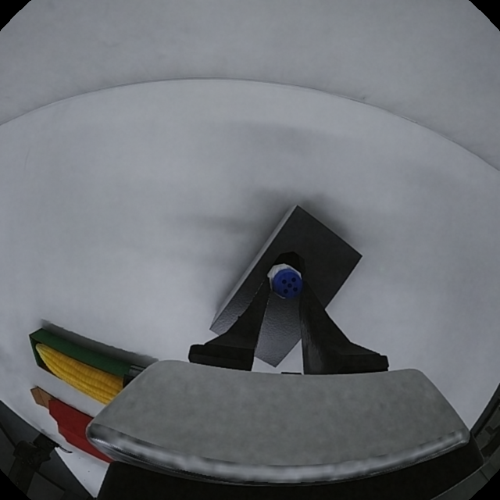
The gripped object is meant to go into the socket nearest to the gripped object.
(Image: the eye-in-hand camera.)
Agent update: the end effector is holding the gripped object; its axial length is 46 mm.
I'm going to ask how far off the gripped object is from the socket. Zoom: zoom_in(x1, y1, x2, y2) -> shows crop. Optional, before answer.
zoom_in(230, 240, 330, 340)
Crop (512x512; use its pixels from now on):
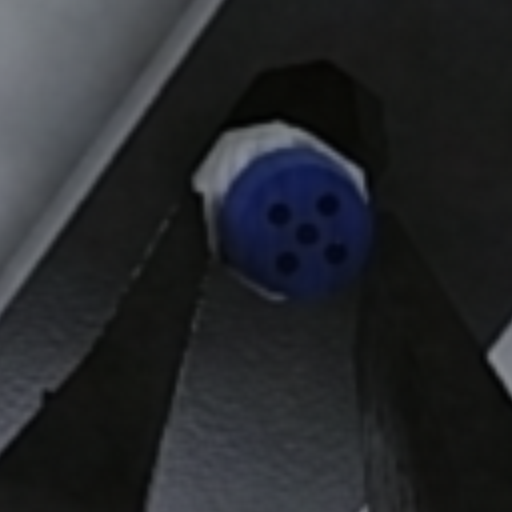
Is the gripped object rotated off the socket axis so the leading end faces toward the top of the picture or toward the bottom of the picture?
Down
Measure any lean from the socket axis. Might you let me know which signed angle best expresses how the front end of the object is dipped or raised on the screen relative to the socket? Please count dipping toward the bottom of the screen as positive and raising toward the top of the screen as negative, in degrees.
+6.9°
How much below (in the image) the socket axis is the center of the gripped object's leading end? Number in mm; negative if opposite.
+7.3
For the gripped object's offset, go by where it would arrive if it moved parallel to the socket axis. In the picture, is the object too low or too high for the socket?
It's too low in the picture.
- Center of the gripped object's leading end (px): [262, 191]
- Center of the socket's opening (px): [305, 146]
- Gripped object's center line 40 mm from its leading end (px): [300, 227]
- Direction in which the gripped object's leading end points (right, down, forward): [0.01, 0.00, 1.00]
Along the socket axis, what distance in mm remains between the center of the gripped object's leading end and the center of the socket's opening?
Unclear from nearly end-on: about 0 to 20 mm. A look from the side would help.
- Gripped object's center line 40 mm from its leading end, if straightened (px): [298, 262]
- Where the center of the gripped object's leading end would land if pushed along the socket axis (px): [261, 189]
